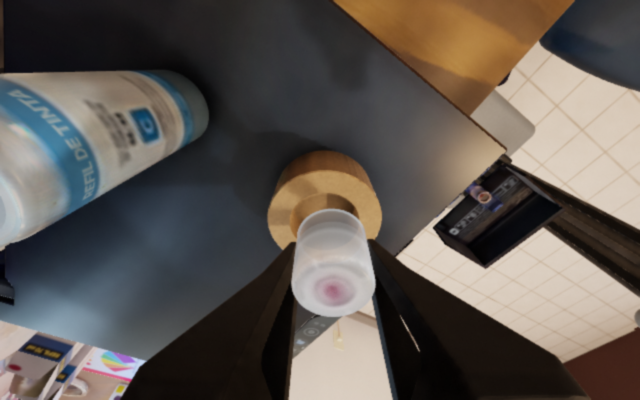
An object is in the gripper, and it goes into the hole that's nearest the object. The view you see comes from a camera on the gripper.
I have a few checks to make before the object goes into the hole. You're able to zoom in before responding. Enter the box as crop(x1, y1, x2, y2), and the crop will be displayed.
crop(230, 120, 430, 320)
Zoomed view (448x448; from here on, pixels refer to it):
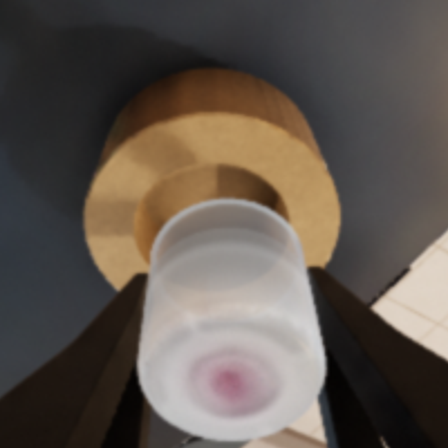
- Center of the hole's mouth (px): x=211, y=231
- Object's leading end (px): x=226, y=265
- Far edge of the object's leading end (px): x=229, y=324
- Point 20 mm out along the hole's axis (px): x=213, y=285
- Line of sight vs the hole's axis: 36°
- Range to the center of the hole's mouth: 13.4 cm
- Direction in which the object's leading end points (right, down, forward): [0.02, -0.44, 0.90]
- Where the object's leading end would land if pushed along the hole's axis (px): x=224, y=232
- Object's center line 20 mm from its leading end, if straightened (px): x=230, y=329
